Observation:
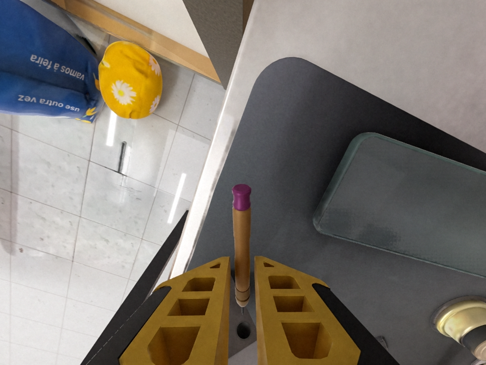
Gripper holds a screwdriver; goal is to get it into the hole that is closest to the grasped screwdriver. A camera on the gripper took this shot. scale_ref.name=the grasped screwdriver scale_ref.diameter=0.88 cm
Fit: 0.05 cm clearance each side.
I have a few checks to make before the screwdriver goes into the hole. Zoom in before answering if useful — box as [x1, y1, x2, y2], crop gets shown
[200, 260, 300, 360]
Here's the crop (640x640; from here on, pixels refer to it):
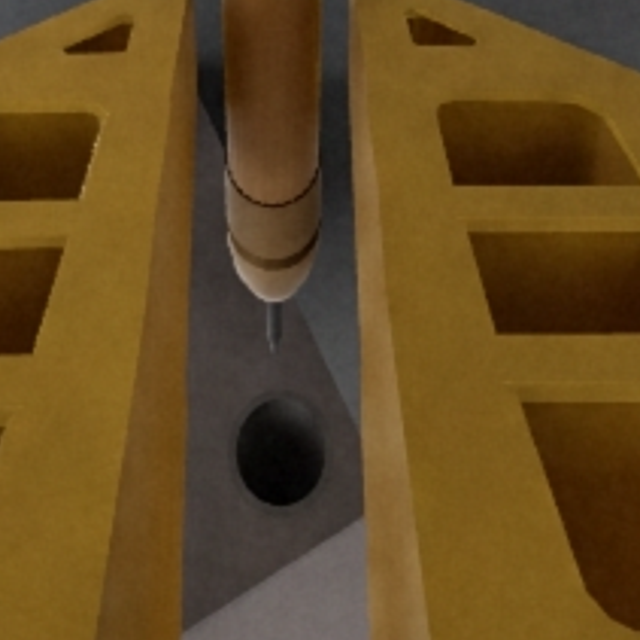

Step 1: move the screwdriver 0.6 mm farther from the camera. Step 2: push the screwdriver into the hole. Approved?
No. That move goes the wrong way. Swing the screwdriver's tail end 8° farther from the camera, pivoting on its leading end. Shift the screwdriver 0.6 mm closer to the camera. Then guide it straight in.
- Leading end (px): [274, 351]
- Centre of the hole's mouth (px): [280, 450]
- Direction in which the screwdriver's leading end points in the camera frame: [0.00, 0.90, 0.45]
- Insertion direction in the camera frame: [0.01, 0.95, 0.32]
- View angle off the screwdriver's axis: 24°
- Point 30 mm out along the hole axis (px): [278, 251]
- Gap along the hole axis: 14.6 mm
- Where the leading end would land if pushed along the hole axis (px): [276, 443]
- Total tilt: 8°
